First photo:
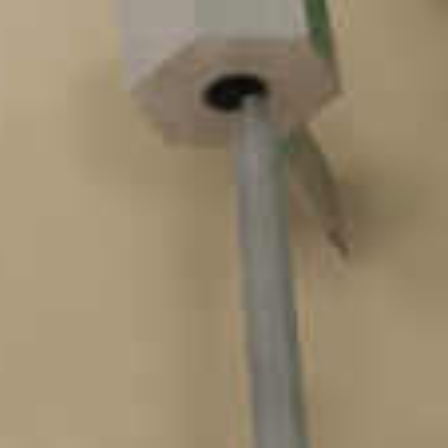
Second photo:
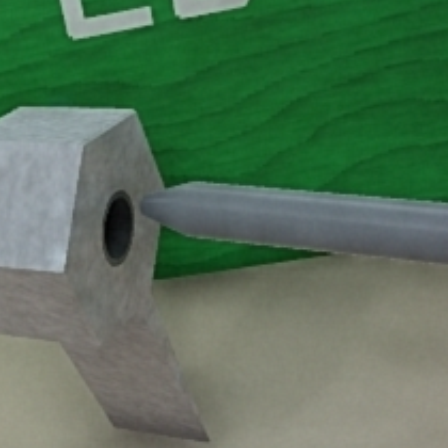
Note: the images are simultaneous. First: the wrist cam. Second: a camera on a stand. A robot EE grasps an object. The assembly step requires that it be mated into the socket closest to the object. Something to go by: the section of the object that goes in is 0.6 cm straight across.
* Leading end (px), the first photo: (252, 98)
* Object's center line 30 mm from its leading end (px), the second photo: (411, 230)
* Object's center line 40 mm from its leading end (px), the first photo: (276, 396)
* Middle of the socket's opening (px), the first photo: (236, 93)
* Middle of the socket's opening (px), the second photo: (118, 228)
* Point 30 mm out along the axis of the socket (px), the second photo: (386, 248)
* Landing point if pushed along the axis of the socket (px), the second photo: (121, 203)
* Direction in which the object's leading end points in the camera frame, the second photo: [-0.82, -0.17, 0.54]
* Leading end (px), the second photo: (142, 204)
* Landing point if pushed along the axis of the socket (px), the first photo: (249, 80)
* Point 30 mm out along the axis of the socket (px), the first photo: (267, 306)

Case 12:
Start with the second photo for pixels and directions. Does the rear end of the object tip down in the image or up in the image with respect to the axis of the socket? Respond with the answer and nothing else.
Down

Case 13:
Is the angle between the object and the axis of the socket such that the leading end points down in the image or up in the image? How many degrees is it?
Up, 2 degrees

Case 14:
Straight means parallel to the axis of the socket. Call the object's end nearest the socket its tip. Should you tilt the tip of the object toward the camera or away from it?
toward
